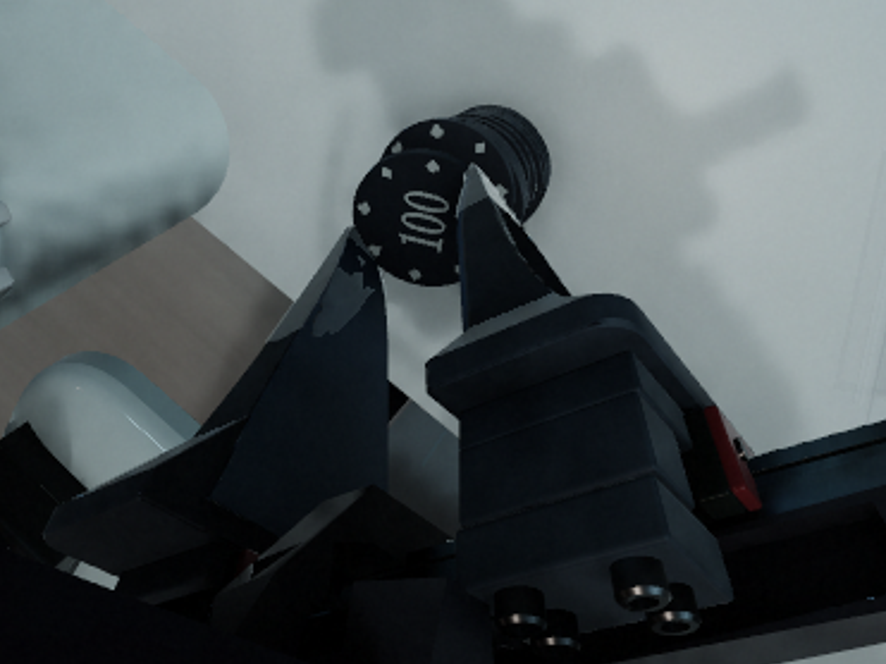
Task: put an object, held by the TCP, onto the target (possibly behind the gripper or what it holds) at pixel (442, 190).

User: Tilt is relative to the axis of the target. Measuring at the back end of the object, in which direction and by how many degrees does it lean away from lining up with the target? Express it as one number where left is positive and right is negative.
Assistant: -7°
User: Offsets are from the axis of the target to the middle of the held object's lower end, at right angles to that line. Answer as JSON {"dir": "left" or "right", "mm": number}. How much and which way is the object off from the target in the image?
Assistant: {"dir": "left", "mm": 3}
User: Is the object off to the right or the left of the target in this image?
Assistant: The left
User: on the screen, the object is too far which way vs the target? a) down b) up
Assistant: a
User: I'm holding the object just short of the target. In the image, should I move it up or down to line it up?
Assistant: up
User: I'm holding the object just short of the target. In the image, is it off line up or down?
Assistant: down
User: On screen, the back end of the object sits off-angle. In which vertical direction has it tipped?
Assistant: Down
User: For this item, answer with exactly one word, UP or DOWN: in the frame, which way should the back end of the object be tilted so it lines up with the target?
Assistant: UP
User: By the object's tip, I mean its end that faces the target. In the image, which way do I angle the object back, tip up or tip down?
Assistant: Tip down
